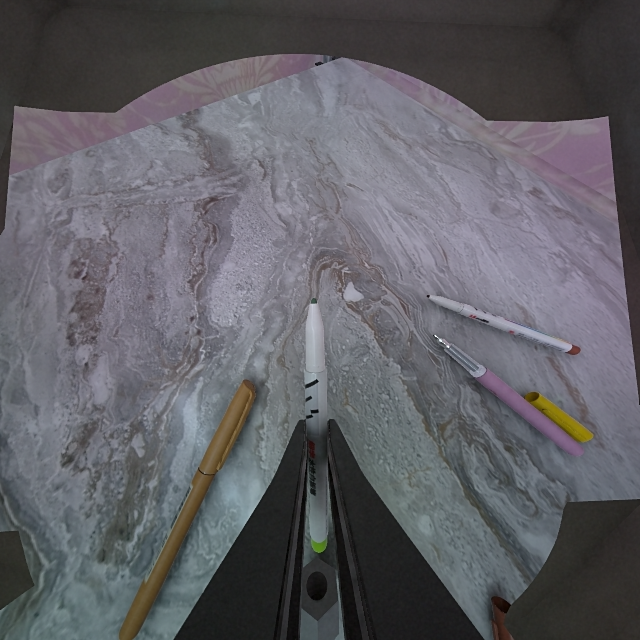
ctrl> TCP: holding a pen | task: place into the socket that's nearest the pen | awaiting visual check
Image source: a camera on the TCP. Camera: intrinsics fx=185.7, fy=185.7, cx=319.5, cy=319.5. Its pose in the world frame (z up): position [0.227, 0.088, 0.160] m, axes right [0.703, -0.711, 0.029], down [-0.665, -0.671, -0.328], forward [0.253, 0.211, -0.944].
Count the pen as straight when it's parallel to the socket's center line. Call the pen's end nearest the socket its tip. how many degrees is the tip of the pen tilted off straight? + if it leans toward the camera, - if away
-12°
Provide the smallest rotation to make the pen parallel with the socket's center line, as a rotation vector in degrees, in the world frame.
[-9, 9, -1]
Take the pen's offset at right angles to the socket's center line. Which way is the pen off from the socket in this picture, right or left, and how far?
Right, 1.5 mm
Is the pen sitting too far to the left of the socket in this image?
No
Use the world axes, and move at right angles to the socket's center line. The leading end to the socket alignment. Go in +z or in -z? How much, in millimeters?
+z, 2.6 mm
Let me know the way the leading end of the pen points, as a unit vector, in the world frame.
[-0.60, -0.64, -0.48]
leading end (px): (319, 542)
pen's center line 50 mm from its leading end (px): (317, 462)
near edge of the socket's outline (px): (316, 600)
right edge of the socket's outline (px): (327, 584)
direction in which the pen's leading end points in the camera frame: [0.02, 0.99, 0.17]
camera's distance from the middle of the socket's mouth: 16.9 cm
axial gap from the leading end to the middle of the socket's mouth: 18.3 mm
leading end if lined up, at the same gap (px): (316, 548)
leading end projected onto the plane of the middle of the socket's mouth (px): (319, 577)
